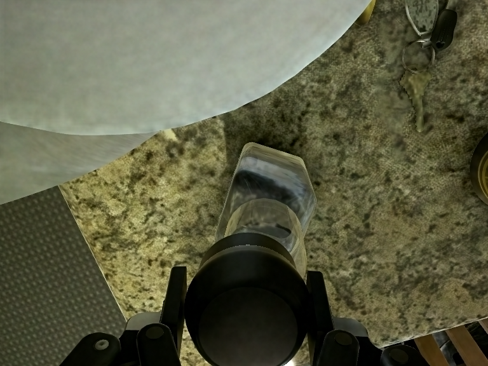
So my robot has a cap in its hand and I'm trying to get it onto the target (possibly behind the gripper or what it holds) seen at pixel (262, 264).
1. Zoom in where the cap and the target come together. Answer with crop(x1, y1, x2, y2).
crop(190, 176, 380, 366)
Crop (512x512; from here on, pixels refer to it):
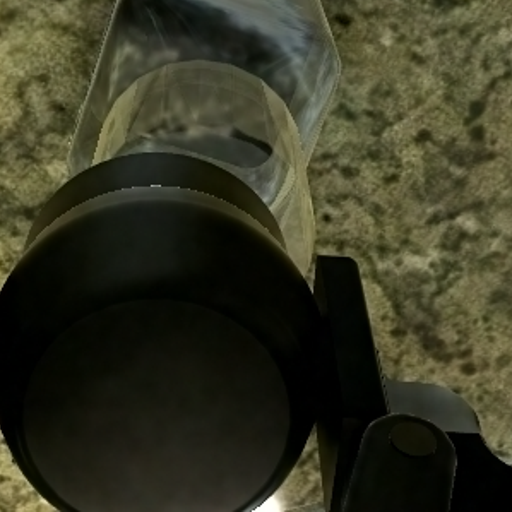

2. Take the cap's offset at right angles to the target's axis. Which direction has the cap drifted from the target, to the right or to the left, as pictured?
It has drifted to the left.

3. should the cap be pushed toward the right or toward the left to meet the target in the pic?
toward the right

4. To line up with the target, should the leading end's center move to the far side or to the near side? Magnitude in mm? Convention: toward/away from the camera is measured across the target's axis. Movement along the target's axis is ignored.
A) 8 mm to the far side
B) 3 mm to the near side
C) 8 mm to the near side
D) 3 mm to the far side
B
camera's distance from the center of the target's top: 21.9 cm
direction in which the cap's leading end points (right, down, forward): [0.00, -0.27, 0.96]
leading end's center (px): (155,275)

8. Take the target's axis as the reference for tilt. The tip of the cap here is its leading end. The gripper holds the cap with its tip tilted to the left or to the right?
The tip is tilted to the left.

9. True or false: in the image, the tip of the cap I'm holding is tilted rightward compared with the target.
False
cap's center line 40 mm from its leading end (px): (156,409)

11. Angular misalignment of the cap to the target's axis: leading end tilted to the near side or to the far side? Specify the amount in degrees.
0°
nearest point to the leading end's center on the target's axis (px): (195,264)
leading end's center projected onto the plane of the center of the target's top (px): (158,248)
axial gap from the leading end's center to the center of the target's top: 11 mm
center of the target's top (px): (196,237)
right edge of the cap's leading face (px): (288,283)
